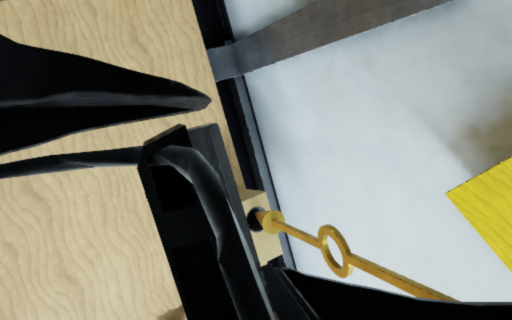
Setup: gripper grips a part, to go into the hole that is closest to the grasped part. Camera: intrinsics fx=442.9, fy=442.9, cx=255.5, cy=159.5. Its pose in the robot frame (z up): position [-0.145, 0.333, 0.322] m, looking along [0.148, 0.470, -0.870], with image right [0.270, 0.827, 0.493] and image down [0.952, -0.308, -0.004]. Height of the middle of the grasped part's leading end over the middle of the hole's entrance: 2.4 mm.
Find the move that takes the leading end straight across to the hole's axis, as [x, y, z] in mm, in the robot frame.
[5.1, 0.9, 0.0]
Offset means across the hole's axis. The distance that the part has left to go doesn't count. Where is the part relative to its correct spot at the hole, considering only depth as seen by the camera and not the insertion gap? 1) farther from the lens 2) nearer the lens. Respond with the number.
2
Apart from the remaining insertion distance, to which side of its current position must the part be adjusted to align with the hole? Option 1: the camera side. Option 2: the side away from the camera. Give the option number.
2
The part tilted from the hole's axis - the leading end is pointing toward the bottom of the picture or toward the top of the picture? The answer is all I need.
up
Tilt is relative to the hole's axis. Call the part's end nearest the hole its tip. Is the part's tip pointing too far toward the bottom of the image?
No
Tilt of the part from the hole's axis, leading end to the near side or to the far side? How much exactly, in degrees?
8 degrees to the far side
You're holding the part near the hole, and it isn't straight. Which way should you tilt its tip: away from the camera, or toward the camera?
toward
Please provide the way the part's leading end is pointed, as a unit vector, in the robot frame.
[-0.01, 0.16, -0.99]
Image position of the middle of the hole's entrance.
(257, 219)
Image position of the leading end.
(255, 213)
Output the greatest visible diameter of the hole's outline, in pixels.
24
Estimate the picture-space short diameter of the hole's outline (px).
20
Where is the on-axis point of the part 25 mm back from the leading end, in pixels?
(268, 219)
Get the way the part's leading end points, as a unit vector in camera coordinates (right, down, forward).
[-0.35, -0.05, 0.93]
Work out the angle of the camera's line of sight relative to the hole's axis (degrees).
30
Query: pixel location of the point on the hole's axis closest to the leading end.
(258, 219)
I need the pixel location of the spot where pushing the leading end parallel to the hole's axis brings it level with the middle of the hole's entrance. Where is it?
(254, 213)
